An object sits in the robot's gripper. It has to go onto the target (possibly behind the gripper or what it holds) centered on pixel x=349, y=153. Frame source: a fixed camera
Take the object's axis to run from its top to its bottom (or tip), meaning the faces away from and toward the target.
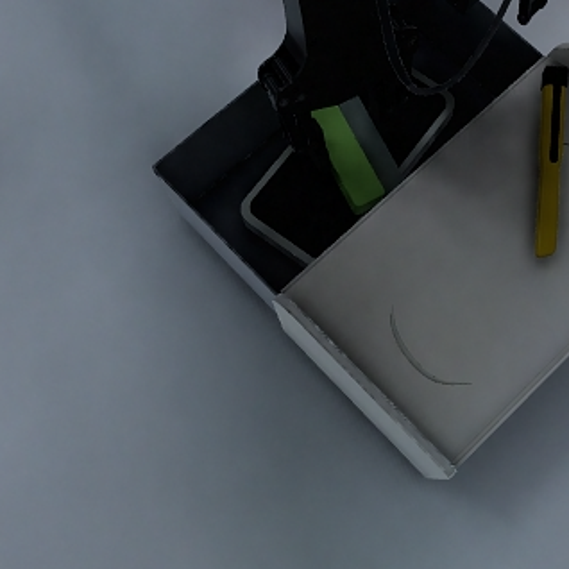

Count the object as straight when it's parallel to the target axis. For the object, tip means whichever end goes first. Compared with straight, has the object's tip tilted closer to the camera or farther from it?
Farther from the camera.
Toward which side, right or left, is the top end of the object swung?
right
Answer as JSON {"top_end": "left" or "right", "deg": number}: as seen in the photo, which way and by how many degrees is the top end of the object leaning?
{"top_end": "right", "deg": 2}
